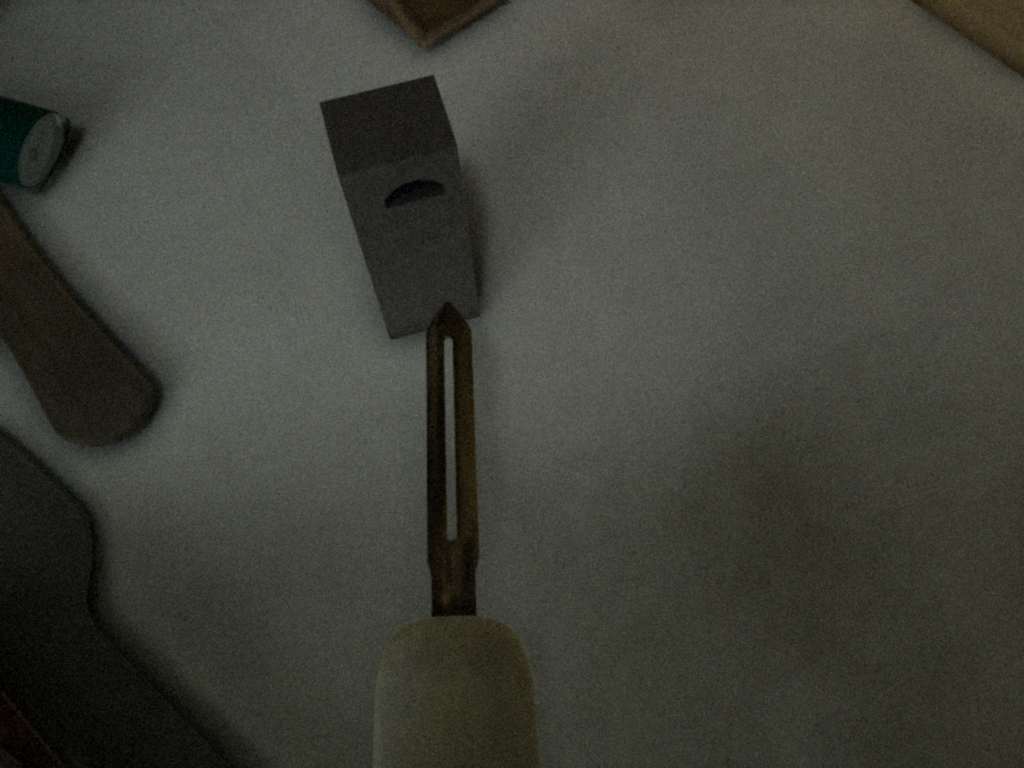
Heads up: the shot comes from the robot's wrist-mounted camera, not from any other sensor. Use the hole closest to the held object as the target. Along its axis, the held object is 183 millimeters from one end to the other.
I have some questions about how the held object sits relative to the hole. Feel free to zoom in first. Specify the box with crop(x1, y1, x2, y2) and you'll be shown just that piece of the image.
crop(240, 70, 570, 400)
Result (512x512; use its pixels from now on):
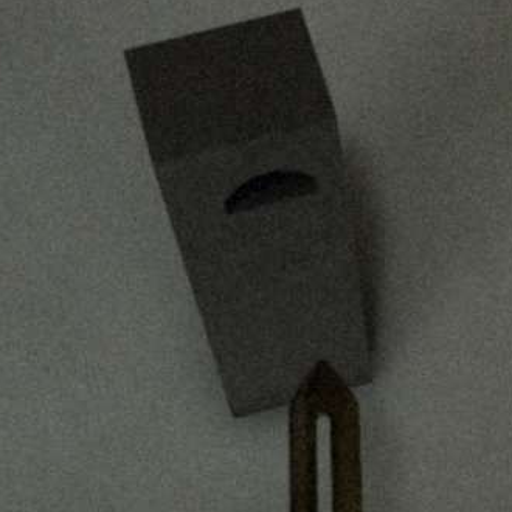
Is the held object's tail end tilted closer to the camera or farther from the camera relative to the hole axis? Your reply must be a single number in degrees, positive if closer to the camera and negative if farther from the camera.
2
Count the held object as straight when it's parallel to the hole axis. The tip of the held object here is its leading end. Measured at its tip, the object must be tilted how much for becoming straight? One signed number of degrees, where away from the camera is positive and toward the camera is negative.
-2°
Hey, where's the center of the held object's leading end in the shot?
x=322, y=360
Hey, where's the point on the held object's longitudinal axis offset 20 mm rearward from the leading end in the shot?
x=324, y=485
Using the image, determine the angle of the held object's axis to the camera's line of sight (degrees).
57 degrees
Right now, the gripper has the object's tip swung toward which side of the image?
Right
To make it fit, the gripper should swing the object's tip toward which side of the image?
Left
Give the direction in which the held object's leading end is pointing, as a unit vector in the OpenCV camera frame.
[-0.05, -0.89, 0.46]
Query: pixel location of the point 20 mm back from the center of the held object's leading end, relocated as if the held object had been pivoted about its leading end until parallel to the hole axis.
x=358, y=481
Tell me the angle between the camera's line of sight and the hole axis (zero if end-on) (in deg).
52 degrees
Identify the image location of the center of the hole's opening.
x=269, y=188
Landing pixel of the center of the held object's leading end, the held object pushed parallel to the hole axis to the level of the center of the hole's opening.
x=271, y=189
